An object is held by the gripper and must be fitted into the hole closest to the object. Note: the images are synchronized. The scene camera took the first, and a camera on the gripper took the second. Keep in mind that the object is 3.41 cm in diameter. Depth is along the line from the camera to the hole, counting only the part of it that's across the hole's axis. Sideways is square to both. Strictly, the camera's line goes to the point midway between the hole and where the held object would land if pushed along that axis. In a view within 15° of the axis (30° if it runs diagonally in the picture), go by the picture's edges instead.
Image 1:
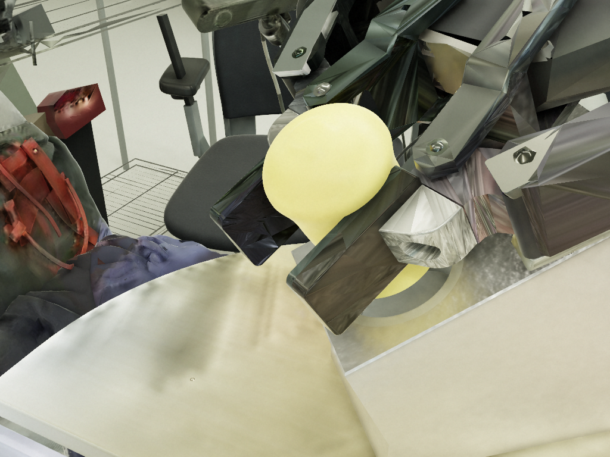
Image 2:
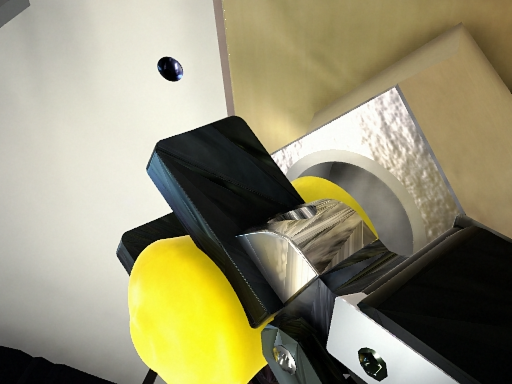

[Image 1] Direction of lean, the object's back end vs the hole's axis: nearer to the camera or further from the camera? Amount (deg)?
11° nearer
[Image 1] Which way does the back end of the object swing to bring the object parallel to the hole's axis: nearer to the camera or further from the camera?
Further
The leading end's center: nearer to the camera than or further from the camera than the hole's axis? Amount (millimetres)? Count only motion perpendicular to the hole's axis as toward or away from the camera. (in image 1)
0.5 mm further
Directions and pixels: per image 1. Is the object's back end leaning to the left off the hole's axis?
Yes
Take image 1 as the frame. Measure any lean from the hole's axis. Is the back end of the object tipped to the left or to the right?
left
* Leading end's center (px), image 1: [381, 245]
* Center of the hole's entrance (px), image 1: [392, 268]
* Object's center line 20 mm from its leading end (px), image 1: [355, 205]
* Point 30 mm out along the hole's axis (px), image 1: [356, 193]
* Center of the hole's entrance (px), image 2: [345, 229]
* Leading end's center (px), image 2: [326, 245]
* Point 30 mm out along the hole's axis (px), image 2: [273, 287]
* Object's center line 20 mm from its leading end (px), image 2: [262, 279]
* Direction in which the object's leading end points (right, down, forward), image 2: [0.76, -0.31, 0.57]
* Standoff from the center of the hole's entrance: 9.5 mm
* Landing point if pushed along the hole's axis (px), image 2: [346, 228]
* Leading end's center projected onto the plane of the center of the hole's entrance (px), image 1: [392, 267]
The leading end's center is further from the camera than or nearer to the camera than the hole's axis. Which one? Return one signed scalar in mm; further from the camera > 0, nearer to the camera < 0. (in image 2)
-0.4
